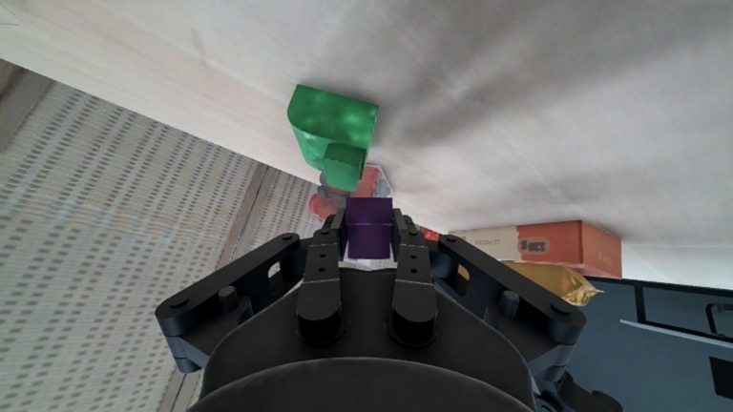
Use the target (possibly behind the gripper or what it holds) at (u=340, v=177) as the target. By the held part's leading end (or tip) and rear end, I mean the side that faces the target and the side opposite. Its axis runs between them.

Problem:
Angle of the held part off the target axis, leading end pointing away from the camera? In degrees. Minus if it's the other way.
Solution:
-5
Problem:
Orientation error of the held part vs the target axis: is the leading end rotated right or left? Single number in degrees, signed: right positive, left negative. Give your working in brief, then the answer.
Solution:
Leading end at (369, 205)
30 mm back along its center line: (369, 244)
If it were straight, that would be at (360, 242)
The difference has a component of 9.2 px right
At about 1.31 px/mm, that's 9.2 / 1.31 = 7.0 mm
Its rear end leans asin(7.0 / 30) = 13° that way, so its leading end points left
Answer: -13
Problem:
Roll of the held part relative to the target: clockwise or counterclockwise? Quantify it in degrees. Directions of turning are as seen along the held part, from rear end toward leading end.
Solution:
5° counterclockwise
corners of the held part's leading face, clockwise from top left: (345, 197), (392, 197), (385, 211), (352, 211)
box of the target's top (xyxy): [321, 159, 358, 191]
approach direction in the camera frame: [0.23, -0.93, 0.27]
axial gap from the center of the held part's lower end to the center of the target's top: 17.6 mm
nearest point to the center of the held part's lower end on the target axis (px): (334, 197)
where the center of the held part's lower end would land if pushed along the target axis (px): (374, 185)
